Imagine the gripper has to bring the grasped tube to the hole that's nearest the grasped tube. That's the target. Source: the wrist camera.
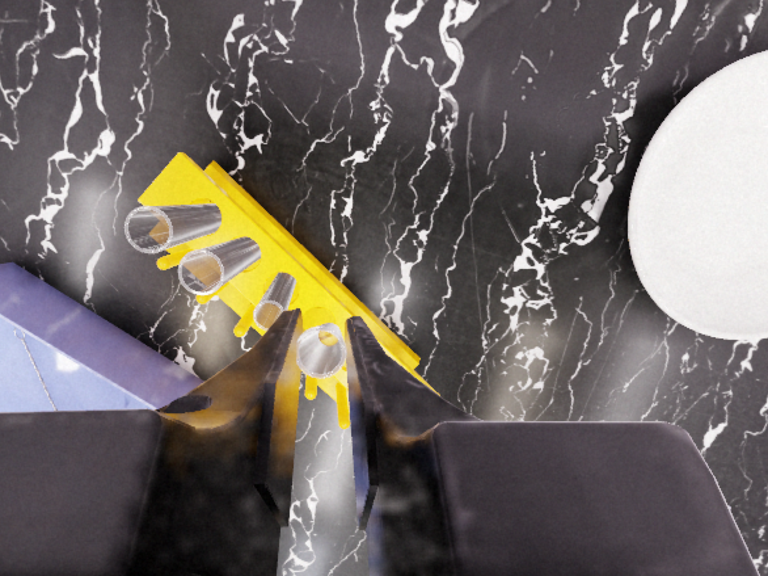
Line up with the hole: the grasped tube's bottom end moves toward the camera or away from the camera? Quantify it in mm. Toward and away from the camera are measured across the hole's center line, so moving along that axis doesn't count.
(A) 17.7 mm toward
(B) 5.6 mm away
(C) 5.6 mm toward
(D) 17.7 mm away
C
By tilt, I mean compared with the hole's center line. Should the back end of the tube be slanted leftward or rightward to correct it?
It should be slanted rightward.
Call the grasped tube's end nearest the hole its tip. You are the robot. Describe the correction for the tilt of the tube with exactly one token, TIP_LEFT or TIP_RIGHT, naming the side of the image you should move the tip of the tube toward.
TIP_LEFT
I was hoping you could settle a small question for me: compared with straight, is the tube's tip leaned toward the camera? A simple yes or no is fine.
No
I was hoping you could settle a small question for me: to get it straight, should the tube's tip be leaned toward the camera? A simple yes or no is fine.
Yes
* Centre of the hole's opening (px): (318, 323)
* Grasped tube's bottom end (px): (329, 334)
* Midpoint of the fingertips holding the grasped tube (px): (322, 310)
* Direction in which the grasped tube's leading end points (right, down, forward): [0.00, 0.03, 1.00]
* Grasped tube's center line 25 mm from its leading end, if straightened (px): (329, 347)
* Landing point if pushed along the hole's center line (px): (329, 332)
